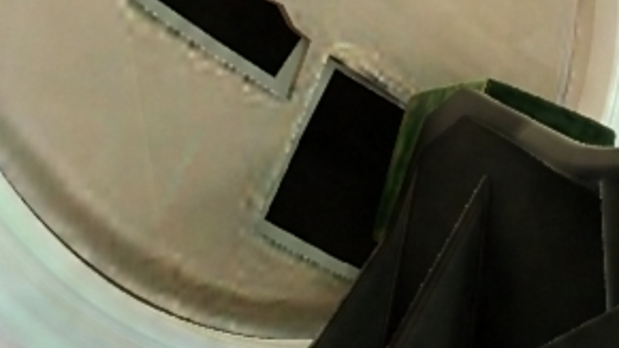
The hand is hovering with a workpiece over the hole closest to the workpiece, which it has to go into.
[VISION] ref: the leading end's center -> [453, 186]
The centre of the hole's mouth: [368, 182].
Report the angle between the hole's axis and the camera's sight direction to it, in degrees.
37°
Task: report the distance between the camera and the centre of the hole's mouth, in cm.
17.2 cm
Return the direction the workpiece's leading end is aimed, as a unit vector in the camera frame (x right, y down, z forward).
[-0.53, 0.12, 0.84]
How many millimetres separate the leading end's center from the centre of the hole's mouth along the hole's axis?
4.1 mm
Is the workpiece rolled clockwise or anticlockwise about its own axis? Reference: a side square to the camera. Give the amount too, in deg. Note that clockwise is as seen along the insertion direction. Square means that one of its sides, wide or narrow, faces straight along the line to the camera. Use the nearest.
clockwise, 17°
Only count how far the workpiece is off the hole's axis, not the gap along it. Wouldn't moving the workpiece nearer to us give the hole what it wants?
Yes
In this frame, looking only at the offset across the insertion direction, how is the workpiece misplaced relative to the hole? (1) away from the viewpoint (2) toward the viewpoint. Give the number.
1
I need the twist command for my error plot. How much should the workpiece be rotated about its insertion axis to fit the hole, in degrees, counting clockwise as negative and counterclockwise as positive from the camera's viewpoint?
-7°
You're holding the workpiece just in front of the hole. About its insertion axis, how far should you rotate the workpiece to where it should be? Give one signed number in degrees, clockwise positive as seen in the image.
+7°
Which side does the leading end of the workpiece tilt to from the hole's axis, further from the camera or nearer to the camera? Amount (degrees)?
further, 13°
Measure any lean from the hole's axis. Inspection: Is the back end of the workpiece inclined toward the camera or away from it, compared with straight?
The back end is inclined 13° toward the camera.
